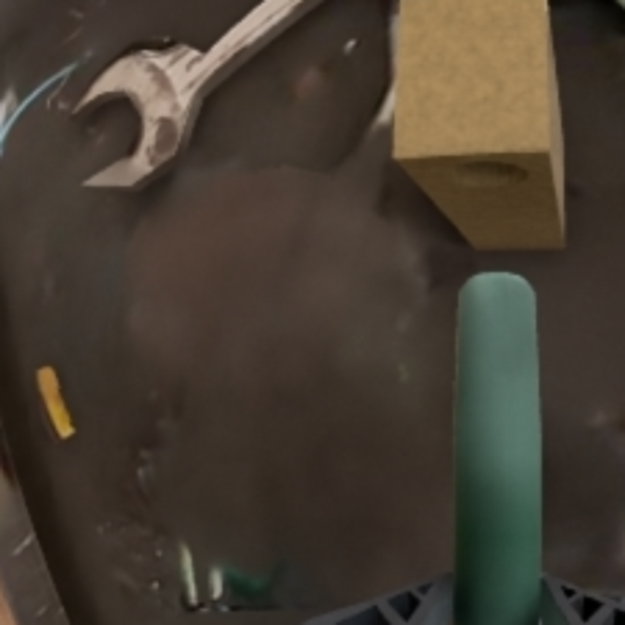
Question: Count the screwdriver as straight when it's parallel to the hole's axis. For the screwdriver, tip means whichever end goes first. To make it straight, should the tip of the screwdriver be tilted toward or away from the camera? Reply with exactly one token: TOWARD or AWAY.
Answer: TOWARD
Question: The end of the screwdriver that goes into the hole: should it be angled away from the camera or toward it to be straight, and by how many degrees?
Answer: Toward the camera, 8°
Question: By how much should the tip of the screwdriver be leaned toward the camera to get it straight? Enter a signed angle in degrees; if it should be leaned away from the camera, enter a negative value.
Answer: 8°
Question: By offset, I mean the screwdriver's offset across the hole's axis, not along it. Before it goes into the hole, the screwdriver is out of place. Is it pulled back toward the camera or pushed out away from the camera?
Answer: Pulled back
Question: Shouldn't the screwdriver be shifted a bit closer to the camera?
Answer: No
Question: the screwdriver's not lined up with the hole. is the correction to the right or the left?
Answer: to the left
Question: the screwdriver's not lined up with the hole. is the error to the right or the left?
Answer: to the right
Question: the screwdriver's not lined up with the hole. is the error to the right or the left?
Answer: to the right
